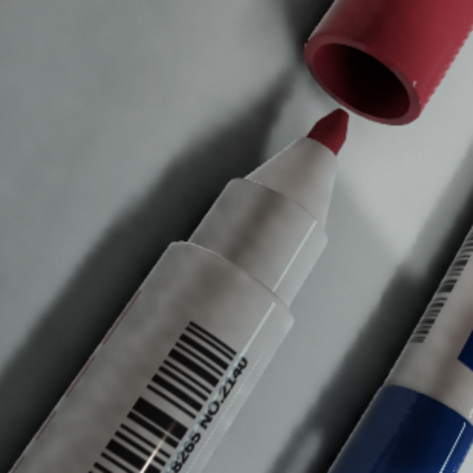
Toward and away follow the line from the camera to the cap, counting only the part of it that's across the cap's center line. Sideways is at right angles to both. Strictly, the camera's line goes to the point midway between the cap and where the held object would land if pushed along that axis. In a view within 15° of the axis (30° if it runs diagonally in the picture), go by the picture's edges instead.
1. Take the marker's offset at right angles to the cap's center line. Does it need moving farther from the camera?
No.
